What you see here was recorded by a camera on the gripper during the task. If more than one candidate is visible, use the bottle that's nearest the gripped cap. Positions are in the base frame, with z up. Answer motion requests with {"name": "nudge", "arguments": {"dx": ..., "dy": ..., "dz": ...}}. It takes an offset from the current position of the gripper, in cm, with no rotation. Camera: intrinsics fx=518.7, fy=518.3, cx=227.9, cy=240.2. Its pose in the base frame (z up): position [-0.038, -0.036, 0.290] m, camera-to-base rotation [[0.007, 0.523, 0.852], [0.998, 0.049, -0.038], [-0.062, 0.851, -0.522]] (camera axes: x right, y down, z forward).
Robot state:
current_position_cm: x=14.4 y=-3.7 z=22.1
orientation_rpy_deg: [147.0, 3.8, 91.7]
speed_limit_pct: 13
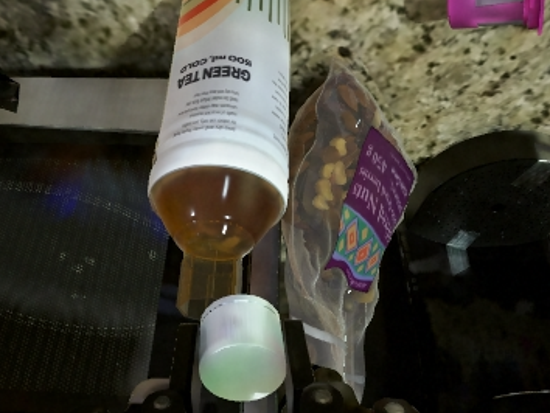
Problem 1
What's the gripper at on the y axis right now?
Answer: -3.7

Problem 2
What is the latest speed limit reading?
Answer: 13%

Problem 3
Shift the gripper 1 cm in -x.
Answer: {"name": "nudge", "arguments": {"dx": -1.0, "dy": 0.0, "dz": 0.0}}
